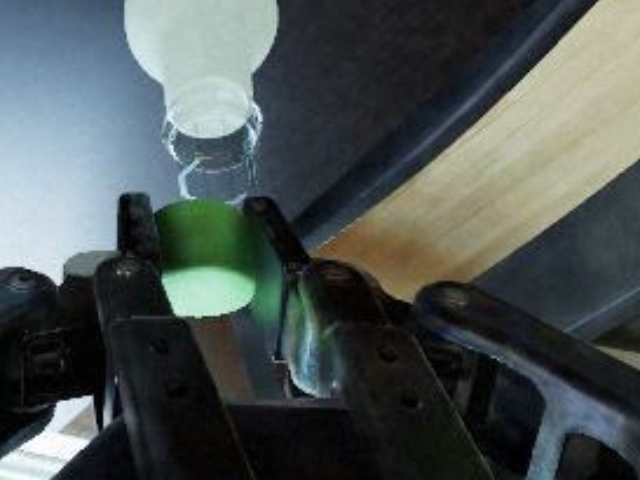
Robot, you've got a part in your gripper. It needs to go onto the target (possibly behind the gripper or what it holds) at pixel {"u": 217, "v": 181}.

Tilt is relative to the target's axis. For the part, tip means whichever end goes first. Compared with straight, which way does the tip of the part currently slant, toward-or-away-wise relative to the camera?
Toward the camera
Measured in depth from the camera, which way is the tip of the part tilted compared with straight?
Toward the camera
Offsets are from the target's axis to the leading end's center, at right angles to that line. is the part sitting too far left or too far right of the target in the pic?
too far left
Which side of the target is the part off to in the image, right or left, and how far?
Left, 6 mm
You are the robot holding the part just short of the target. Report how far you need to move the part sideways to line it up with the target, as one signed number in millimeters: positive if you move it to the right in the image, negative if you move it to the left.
+6 mm
